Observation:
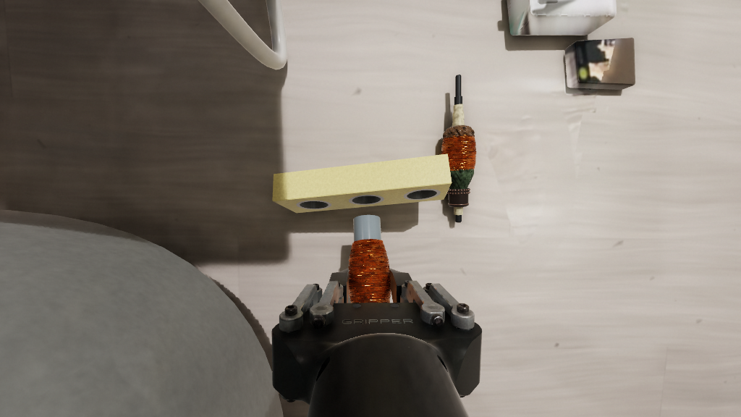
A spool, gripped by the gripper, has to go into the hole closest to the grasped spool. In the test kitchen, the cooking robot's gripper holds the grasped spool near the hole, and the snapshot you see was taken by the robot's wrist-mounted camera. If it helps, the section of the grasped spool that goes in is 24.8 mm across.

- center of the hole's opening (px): (366, 200)
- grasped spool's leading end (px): (366, 219)
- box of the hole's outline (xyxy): [352, 195, 380, 203]
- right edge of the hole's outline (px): (380, 199)
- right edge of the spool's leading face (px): (380, 218)
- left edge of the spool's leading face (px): (353, 219)
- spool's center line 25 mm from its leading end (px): (367, 245)
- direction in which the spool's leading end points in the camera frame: [-0.05, -0.94, 0.33]
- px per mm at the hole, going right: 1.1
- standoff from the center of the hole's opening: 18.2 mm
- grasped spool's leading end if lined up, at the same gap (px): (367, 219)
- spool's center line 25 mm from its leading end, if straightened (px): (368, 246)
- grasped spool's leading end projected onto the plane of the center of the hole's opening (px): (365, 200)
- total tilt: 5°
